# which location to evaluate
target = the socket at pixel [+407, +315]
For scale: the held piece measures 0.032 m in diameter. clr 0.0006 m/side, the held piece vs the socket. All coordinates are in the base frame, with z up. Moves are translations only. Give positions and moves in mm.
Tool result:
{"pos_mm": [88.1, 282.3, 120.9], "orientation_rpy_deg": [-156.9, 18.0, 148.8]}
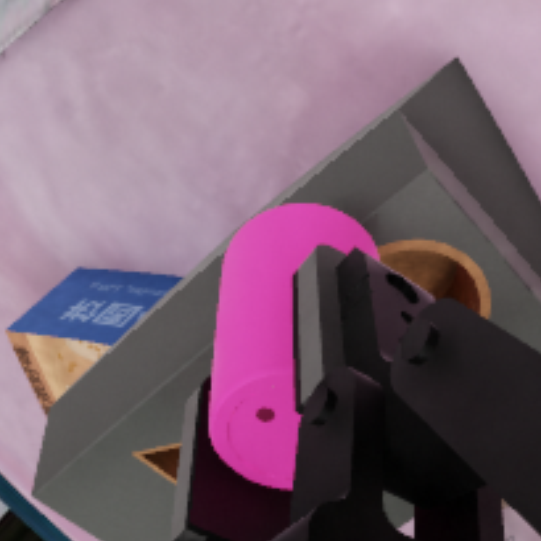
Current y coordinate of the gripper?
282.3
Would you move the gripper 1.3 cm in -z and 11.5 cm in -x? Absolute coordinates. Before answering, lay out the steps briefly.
Now at [88.1, 282.3, 120.9]
Move by [-115.0, 0.0, -13.0]
x: 88.1 - 115.0 = -26.9
y: 282.3 + 0.0 = 282.3
z: 120.9 - 13.0 = 107.9
Final answer: [-26.9, 282.3, 107.9]
